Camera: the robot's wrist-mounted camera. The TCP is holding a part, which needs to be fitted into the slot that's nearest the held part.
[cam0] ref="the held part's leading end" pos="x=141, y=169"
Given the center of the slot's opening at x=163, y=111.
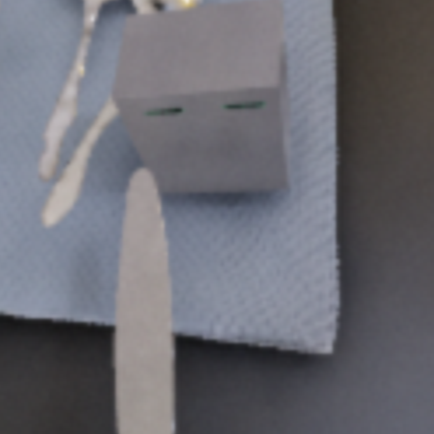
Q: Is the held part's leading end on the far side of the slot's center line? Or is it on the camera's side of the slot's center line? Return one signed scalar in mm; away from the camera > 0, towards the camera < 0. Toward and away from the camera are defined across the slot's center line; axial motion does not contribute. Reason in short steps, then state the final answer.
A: Leading end at x=141, y=169, slot at x=163, y=111
Gap along the axis ≈ 19.5 mm
Pushed straight in, it lands at x=148, y=122
Its miss has a component of 12.5 px away from the camera
Scale that way ≈ 1.78 px/mm
Offset = 12.5 / 1.78 = 7.0 mm
Final answer: 7.0

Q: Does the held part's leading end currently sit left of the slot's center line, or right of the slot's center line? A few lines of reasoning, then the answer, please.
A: Leading end at x=141, y=169, slot at x=163, y=111
Gap along the axis ≈ 19.5 mm
Pushed straight in, it lands at x=148, y=122
Its miss has a component of 13.7 px left
Scale that way ≈ 2.88 px/mm
Offset = 13.7 / 2.88 = 4.8 mm
Final answer: Left

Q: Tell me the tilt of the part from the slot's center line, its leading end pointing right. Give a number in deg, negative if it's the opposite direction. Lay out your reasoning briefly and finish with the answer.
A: Leading end at x=141, y=169
50 mm back along its center line: x=145, y=311
If it were straight, that would be at x=121, y=309
The difference has a component of 24.5 px right
At about 3.29 px/mm, that's 24.5 / 3.29 = 7.4 mm
Its back end leans asin(7.4 / 50) = 9° that way, so its leading end points left
Final answer: -9

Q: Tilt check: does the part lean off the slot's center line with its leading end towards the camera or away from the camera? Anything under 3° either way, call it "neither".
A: neither
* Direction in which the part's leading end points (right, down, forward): [-0.03, -0.92, 0.40]
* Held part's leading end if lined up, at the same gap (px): x=157, y=160
